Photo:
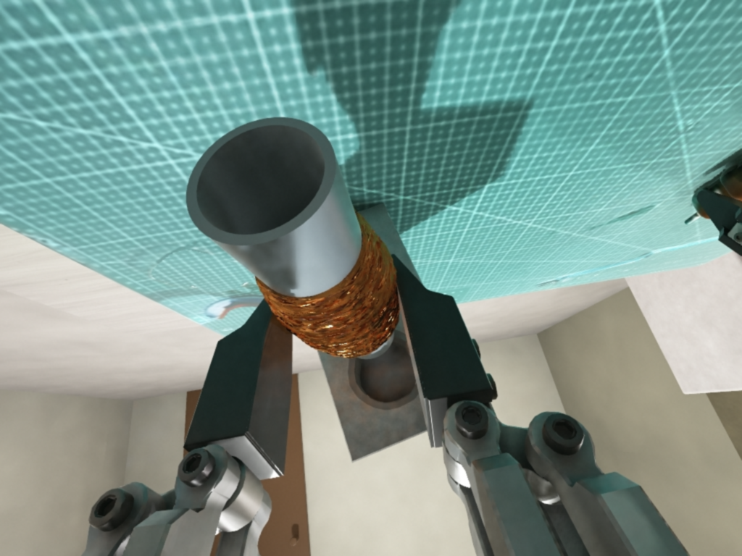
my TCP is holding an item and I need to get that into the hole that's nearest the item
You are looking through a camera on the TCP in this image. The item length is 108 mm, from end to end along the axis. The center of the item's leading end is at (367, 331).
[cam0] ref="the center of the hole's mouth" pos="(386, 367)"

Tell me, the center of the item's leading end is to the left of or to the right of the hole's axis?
Left
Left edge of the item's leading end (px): (340, 332)
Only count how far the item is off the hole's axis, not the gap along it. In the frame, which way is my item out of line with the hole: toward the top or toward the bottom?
top
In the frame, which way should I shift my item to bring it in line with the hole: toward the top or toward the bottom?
bottom
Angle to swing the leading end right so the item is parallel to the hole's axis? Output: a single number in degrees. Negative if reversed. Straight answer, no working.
-3.7
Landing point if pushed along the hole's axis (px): (368, 334)
